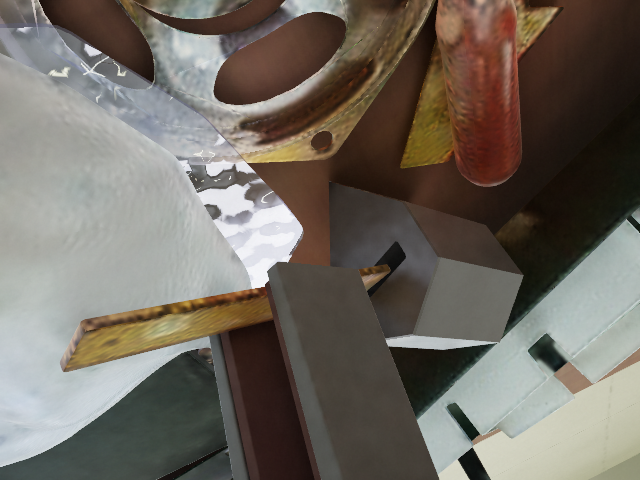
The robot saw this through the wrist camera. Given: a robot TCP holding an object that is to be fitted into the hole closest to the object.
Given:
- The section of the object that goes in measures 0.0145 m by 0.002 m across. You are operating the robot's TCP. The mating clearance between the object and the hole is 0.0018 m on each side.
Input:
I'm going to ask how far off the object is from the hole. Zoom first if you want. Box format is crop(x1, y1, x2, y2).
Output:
crop(160, 140, 480, 460)
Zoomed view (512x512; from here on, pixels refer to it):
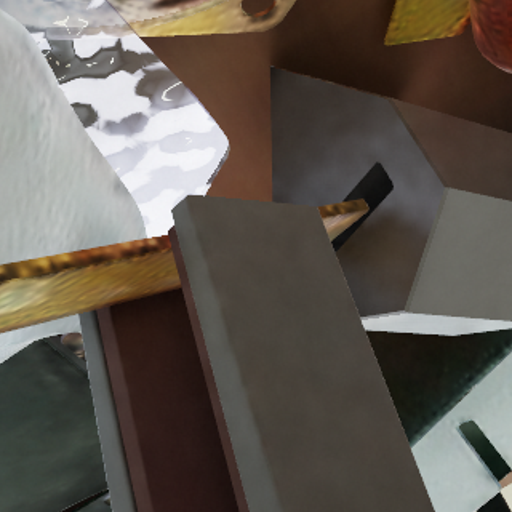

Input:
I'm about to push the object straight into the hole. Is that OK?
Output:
No. Tilt the object's back end 13 deg toward the top of the picture and 9 deg to the far side, pivoting on its leading end. Turn it 10 deg counterclockwise, as seen from its back end. Move the object 2 mm toward the top of the picture. Then guide it straight in.

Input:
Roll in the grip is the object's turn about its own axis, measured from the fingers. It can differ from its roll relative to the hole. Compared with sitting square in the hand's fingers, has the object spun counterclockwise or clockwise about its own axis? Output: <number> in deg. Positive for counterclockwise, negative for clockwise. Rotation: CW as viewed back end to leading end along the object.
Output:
2

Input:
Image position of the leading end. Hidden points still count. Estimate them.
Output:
(340,226)

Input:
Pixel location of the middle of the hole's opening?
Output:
(350,213)

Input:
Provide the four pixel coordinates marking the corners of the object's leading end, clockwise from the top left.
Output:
(308,243), (367,196), (374,208), (314,255)

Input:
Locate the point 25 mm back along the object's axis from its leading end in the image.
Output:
(222,253)

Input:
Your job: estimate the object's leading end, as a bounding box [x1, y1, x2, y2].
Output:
[308, 196, 374, 255]

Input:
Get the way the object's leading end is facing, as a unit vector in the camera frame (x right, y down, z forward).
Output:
[0.68, -0.09, 0.72]

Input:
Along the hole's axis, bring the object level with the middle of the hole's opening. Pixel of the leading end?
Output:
(347,227)

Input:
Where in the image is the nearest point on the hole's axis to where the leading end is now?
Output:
(343,212)

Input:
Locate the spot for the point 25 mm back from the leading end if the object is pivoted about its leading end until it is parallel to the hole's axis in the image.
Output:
(206,205)

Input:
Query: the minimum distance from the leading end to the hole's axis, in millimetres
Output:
2
